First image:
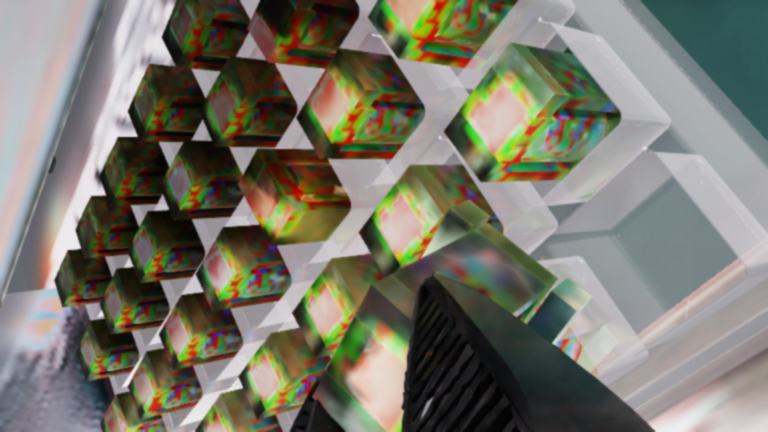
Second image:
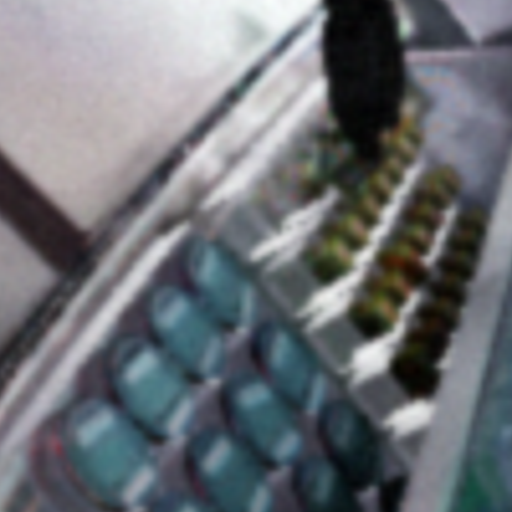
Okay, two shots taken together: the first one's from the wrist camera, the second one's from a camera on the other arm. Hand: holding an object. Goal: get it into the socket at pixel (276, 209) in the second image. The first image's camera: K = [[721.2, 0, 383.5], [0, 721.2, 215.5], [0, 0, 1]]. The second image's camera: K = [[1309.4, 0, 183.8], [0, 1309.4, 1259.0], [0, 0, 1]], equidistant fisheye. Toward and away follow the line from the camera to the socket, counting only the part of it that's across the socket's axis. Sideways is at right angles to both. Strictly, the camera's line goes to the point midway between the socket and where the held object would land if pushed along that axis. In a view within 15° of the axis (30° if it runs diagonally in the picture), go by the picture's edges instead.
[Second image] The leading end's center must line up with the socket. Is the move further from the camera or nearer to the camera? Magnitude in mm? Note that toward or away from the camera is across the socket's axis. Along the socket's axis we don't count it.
Nearer, 18.0 mm
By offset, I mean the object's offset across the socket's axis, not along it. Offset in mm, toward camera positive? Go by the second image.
-18.0 mm
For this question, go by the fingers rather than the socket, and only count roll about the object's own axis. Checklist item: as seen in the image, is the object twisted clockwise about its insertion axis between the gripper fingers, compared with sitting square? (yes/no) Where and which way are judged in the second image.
No
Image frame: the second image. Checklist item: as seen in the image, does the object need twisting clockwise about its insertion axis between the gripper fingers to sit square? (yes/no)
Yes
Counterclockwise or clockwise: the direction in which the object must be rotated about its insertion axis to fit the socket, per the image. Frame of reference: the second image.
clockwise
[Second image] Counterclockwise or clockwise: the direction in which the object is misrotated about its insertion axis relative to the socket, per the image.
counterclockwise
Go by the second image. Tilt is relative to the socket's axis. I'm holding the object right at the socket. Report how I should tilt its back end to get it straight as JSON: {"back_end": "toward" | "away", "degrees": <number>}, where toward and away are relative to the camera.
{"back_end": "away", "degrees": 3}
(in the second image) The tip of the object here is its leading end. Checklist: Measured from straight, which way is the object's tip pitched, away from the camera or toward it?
The tip is pitched 3° away from the camera.
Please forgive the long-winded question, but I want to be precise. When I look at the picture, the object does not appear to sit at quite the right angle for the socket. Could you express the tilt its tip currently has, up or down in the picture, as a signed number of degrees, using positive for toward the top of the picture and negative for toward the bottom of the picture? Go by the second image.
-14°
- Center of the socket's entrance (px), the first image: (635,255)
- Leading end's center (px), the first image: (504,289)
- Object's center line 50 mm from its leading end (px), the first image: (383,375)
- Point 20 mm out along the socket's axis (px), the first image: (593,262)
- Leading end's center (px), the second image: (328,185)
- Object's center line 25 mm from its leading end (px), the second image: (354,160)
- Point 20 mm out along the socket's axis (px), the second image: (302,195)
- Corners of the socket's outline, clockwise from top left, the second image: (264,176), (303,222), (288,244), (248,196)
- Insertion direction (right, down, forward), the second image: [-0.73, 0.04, 0.68]
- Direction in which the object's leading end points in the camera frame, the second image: [-0.55, 0.14, 0.82]
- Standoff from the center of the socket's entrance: 31.8 mm
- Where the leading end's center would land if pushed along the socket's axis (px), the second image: (288,207)
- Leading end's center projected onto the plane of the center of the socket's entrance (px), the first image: (576,275)
